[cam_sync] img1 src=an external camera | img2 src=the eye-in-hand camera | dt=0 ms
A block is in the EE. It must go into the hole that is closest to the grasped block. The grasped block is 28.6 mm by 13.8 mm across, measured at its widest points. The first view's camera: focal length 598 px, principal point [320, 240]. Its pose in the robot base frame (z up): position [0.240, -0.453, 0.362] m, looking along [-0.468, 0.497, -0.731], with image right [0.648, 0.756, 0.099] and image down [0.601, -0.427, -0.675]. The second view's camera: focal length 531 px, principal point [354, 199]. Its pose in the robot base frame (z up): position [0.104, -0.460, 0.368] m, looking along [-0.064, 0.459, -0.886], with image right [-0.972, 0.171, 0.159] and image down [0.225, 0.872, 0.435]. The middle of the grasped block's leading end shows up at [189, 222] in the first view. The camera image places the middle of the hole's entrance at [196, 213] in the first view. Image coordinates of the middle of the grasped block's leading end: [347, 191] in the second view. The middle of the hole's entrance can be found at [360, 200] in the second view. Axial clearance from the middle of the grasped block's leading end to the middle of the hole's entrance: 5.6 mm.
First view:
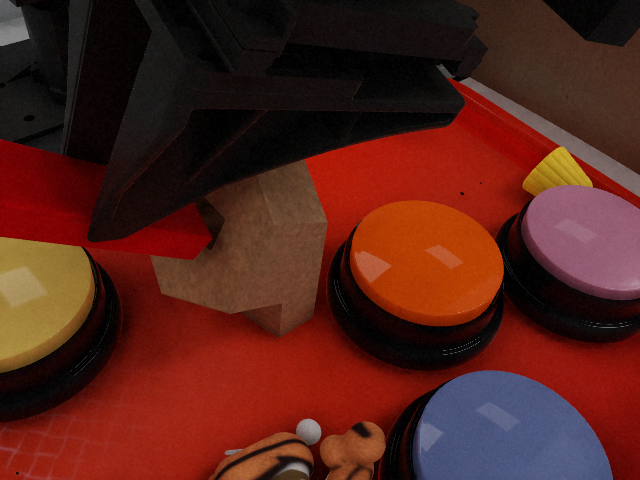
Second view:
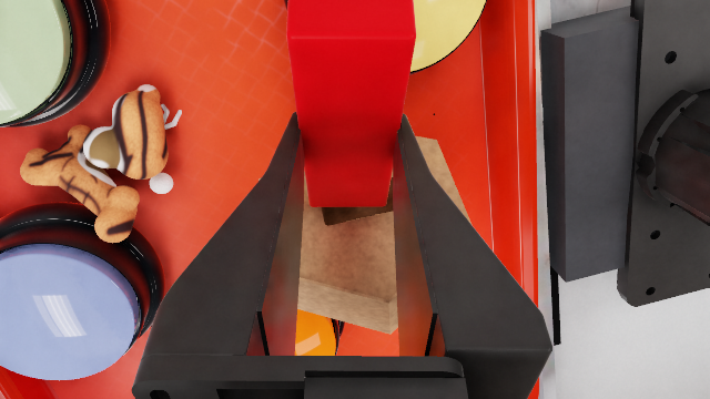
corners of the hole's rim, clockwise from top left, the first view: [183, 175], [225, 219], [210, 251], [169, 207]
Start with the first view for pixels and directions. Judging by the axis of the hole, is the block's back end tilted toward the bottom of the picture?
no
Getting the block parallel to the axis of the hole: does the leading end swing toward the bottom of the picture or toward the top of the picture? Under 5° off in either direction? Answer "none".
up
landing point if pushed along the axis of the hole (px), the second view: [349, 199]
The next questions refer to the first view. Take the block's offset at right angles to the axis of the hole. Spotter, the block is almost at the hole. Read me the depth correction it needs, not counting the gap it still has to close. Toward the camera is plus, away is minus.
-2.3 mm
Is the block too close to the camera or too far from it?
Too close
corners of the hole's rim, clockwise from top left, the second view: [317, 193], [393, 176], [404, 208], [325, 226]
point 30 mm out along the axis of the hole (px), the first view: [132, 214]
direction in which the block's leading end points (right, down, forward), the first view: [0.57, 0.12, 0.81]
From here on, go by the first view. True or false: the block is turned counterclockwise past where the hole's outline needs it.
False
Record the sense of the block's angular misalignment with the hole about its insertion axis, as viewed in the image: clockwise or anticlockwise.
clockwise
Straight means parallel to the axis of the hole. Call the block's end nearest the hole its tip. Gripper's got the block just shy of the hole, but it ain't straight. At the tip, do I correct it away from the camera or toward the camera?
Toward
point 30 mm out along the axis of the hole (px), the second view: [354, 150]
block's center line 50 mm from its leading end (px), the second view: [349, 115]
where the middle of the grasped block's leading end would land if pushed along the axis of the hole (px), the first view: [200, 222]
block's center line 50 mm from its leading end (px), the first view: [74, 200]
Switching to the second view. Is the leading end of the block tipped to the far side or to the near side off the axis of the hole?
far side
